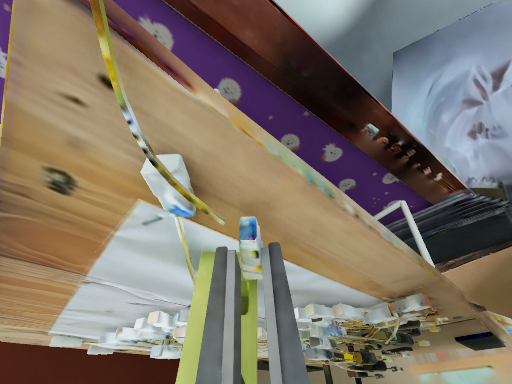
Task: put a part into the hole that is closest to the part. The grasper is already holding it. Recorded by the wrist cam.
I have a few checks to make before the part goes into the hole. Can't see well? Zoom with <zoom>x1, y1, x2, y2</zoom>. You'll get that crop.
<zoom>150, 170, 320, 340</zoom>
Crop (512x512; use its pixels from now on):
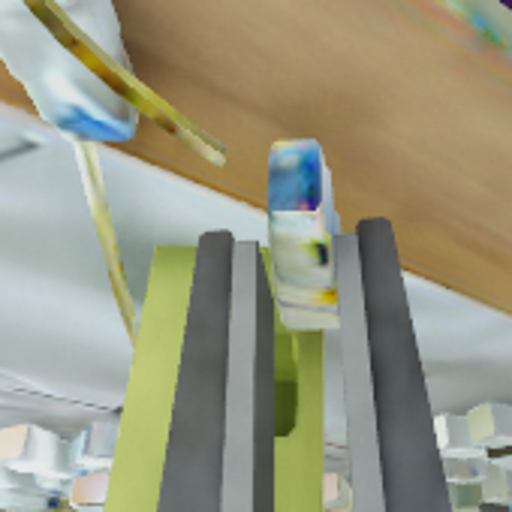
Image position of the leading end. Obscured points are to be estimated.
(313, 292)
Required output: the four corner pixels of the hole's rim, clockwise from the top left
(220, 332), (299, 333), (295, 436), (208, 435)
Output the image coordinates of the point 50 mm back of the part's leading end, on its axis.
(275, 55)
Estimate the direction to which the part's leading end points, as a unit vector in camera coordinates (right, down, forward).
[0.07, 0.68, 0.73]
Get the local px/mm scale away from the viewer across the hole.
6.4
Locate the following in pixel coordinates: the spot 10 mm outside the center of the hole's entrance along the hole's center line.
(251, 358)
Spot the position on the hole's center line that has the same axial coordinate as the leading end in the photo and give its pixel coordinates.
(245, 332)
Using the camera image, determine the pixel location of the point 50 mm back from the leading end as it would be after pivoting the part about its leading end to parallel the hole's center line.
(306, 50)
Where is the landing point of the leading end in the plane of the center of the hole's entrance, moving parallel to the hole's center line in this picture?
(315, 344)
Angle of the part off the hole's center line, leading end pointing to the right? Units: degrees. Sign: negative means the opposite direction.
+3.3
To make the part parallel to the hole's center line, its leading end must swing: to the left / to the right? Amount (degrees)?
left, 3.3°
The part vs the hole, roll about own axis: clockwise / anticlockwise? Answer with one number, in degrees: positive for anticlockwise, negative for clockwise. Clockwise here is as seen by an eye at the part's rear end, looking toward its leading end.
+0.8
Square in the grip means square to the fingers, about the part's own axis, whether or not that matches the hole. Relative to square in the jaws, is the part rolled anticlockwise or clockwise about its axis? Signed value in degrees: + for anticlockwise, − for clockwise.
-2.8
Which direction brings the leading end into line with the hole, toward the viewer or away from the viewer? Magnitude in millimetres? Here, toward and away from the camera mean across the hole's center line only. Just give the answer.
toward, 4 mm
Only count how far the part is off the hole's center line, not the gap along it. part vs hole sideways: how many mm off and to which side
10 mm, right
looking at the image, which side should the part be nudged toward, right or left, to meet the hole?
left
